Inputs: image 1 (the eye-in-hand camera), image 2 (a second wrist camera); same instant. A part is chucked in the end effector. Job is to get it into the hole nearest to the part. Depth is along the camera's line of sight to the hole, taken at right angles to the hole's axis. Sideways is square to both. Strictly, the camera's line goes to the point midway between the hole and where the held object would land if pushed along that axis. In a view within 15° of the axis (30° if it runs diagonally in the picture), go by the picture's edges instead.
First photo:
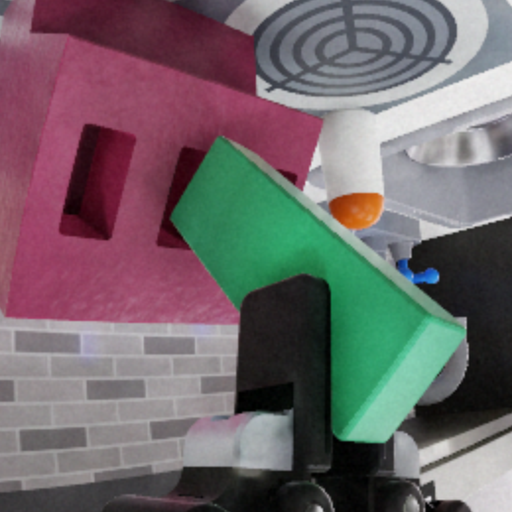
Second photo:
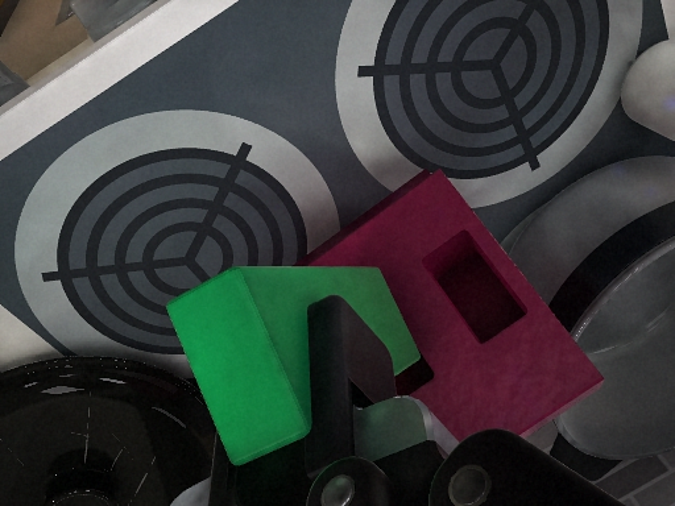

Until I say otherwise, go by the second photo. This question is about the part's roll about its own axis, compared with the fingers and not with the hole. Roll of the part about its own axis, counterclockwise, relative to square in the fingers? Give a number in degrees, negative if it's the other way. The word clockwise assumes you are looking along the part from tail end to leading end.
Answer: -1
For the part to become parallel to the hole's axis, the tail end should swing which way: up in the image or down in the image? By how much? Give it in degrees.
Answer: 12° up
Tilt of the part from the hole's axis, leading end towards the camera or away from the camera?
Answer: away
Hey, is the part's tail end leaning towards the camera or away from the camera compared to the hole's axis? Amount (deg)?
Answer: 7° towards
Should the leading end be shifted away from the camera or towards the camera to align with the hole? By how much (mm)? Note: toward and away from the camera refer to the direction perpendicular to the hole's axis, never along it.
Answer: 3.9 mm towards
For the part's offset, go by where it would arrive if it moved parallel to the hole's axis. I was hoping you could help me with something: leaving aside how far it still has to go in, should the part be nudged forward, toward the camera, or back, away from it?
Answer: forward
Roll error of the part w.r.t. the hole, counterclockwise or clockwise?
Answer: clockwise
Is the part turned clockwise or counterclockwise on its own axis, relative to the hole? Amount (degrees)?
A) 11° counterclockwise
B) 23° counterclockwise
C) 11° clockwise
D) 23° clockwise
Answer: C
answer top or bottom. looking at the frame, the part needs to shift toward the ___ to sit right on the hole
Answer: bottom
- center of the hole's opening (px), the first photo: [190, 200]
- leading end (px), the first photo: [211, 184]
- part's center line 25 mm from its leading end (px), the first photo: [249, 224]
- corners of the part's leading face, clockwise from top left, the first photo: [217, 132], [256, 152], [206, 233], [167, 217]
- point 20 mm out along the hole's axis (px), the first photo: [229, 219]
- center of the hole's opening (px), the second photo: [383, 347]
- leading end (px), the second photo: [377, 322]
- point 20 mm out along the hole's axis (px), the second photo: [363, 338]
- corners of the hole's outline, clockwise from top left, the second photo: [334, 321], [378, 289], [436, 376], [388, 409]
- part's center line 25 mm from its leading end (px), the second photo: [352, 329]
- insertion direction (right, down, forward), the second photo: [0.32, 0.25, 0.91]
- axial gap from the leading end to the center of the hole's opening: 3.7 mm
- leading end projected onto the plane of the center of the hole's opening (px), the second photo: [381, 324]
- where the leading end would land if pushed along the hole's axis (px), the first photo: [205, 181]
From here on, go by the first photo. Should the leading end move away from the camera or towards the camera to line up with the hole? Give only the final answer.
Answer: towards
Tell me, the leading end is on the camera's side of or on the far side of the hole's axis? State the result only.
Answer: far side
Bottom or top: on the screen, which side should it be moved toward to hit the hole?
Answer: bottom
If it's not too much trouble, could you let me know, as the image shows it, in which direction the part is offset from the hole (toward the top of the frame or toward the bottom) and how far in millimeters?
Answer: Toward the top of the frame, 6.6 mm
